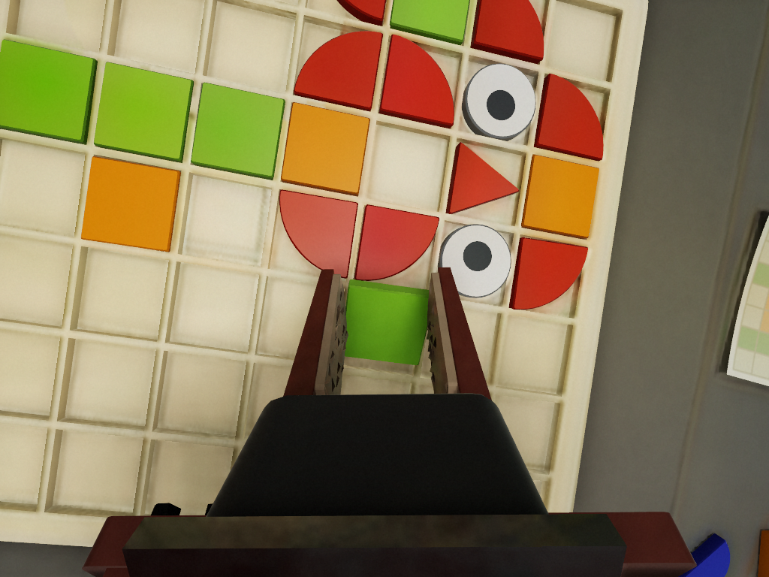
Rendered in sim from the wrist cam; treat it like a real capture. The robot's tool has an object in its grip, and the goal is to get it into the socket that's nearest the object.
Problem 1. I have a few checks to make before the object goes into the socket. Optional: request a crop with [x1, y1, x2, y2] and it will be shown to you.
[270, 180, 470, 380]
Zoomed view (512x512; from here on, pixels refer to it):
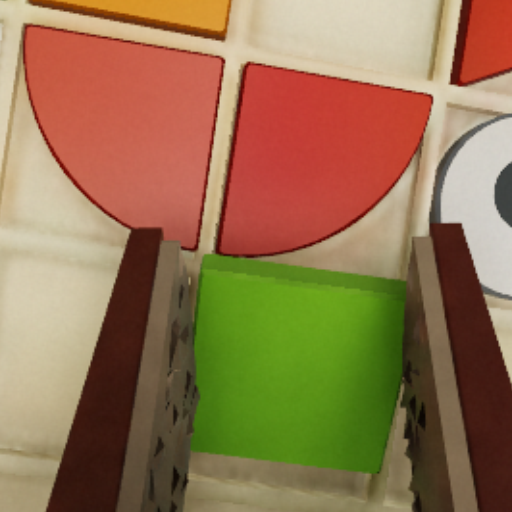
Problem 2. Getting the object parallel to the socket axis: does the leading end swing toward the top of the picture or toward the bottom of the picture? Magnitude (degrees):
down, 25.5°
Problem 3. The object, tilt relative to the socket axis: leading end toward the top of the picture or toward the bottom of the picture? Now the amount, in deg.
up, 25.5°
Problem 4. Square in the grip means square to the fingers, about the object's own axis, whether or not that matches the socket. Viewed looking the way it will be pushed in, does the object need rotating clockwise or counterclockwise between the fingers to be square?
counterclockwise
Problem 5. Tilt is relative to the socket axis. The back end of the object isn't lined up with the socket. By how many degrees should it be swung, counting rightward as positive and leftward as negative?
+6.9°
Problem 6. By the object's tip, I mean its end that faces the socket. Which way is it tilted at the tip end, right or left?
right
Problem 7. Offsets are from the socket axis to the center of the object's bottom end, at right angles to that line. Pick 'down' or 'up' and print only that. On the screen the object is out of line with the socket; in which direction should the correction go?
down
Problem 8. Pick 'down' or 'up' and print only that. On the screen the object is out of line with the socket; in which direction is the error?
up
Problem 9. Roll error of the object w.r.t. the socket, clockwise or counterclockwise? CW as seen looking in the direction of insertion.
counterclockwise
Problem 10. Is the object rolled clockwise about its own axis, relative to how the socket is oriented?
no
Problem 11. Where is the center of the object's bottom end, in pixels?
[295, 359]
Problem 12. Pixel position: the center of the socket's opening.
[288, 393]
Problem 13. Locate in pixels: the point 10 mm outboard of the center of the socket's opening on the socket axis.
[298, 404]
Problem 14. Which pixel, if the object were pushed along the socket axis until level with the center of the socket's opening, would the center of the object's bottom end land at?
[286, 352]
